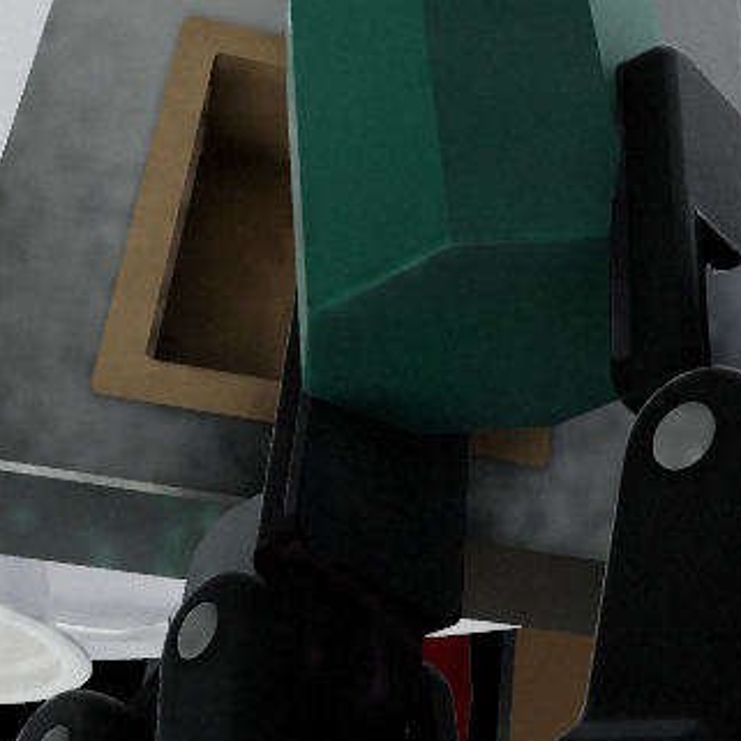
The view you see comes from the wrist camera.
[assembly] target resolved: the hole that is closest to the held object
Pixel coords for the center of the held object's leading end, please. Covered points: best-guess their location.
(461, 270)

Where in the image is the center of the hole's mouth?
(356, 228)

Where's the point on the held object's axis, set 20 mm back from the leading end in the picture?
(487, 164)

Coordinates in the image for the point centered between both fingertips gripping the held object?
(532, 201)

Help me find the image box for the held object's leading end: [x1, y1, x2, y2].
[365, 127, 568, 438]

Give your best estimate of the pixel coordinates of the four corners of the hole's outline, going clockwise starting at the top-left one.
(215, 51), (530, 122), (511, 421), (143, 358)

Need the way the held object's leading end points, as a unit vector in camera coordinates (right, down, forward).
[-0.17, 0.53, 0.83]

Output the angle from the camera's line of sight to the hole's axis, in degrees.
33

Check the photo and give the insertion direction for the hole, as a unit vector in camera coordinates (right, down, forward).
[-0.28, 0.50, 0.82]

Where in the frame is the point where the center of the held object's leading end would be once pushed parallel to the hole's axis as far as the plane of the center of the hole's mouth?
(428, 338)

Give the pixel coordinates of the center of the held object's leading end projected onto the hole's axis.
(382, 152)

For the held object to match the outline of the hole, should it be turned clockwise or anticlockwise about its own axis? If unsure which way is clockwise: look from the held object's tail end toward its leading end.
Clockwise

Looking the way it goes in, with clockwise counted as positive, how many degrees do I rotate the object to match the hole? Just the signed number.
+11

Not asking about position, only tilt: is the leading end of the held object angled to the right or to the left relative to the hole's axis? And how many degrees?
7° right

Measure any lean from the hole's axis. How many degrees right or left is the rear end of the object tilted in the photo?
7° left.

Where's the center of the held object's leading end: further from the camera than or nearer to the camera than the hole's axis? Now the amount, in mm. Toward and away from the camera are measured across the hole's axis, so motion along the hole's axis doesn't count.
10.9 mm nearer

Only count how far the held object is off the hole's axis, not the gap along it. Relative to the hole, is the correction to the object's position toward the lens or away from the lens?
Away from the lens

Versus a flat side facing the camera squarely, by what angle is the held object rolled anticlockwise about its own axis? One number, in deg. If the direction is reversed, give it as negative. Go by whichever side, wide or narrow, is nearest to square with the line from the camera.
18

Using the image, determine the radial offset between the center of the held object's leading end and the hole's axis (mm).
17.1
